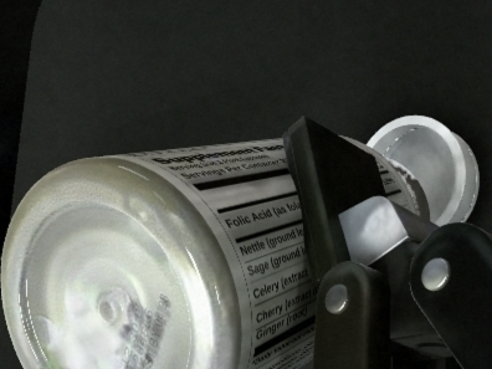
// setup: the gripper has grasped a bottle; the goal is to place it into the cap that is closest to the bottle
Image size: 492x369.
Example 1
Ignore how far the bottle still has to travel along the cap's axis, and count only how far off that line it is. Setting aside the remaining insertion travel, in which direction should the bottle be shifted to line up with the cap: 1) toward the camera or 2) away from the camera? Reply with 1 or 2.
2
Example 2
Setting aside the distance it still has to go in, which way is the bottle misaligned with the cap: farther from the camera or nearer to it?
Nearer
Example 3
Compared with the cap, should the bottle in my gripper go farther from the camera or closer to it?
It should go farther from the camera.
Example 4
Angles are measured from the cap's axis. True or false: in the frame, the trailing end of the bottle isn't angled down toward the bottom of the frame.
False
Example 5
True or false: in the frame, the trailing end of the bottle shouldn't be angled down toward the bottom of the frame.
True
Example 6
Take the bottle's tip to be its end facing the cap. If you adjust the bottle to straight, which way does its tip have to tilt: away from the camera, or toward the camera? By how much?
Toward the camera, 13 degrees
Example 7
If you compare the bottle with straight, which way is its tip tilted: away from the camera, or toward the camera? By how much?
Away from the camera, 13 degrees
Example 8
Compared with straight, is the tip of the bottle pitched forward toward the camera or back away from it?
The tip is pitched back away from the camera.
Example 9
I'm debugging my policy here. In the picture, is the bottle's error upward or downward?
Downward
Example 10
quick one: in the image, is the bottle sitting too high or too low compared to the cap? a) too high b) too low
b
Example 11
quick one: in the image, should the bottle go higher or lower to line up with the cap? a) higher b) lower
a
